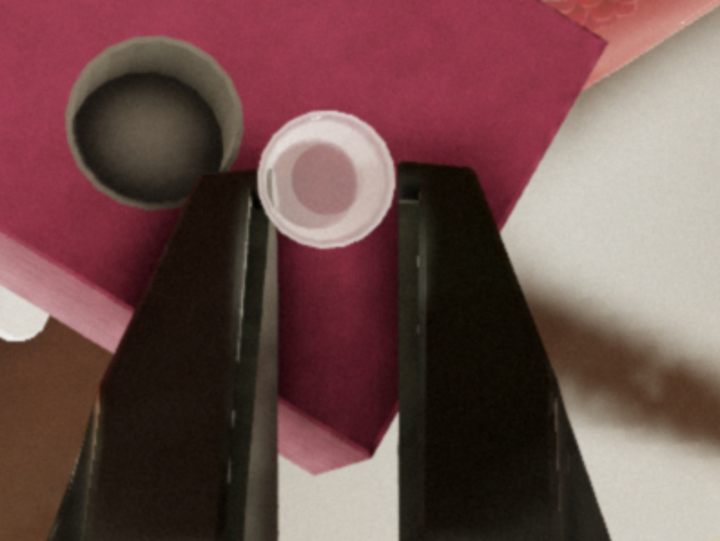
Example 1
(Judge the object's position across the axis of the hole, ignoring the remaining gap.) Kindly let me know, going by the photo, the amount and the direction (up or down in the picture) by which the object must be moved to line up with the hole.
Up, 4.3 mm

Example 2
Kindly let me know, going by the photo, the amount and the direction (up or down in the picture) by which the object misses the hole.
Down, 4.3 mm

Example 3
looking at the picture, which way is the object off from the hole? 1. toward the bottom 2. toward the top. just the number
1

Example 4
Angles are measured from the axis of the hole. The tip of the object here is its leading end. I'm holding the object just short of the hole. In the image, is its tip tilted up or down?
Up

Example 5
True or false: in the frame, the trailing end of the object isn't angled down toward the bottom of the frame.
False

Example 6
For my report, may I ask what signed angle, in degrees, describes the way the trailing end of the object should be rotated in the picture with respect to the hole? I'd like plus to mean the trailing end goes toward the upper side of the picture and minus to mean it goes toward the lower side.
+9°

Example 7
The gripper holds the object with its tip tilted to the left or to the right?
The tip is tilted to the right.

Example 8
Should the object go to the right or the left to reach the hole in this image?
The left
